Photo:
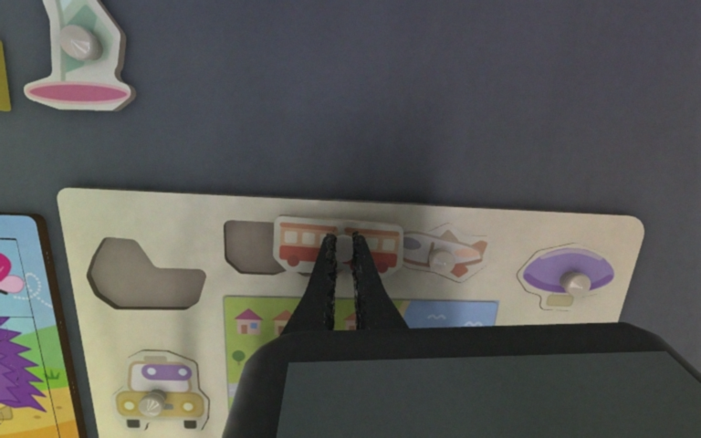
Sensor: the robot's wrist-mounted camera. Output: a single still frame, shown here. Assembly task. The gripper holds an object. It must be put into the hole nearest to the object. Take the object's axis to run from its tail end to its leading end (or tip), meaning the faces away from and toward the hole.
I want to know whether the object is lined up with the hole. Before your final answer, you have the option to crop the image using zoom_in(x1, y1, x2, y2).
zoom_in(190, 80, 530, 420)
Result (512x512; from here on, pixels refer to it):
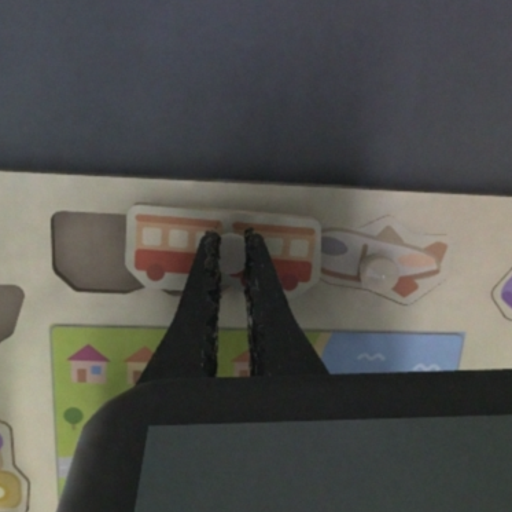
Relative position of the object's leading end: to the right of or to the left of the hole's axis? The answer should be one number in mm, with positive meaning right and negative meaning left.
24
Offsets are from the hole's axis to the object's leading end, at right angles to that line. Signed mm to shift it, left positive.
24 mm
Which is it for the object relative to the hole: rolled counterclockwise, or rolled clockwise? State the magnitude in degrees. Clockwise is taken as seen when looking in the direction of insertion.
Clockwise, 1 deg
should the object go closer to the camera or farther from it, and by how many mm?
farther from the camera, 8 mm
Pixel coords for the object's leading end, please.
(225, 249)
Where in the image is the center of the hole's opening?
(149, 256)
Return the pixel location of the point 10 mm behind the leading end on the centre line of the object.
(225, 260)
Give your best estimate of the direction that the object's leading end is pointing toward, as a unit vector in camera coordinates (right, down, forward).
[-0.05, -0.22, 0.97]
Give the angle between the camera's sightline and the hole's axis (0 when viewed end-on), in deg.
21 deg
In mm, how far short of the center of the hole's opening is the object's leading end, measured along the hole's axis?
2 mm
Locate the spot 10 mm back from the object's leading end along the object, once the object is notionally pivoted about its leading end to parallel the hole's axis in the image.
(226, 260)
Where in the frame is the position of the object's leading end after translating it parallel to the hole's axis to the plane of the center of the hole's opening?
(225, 248)
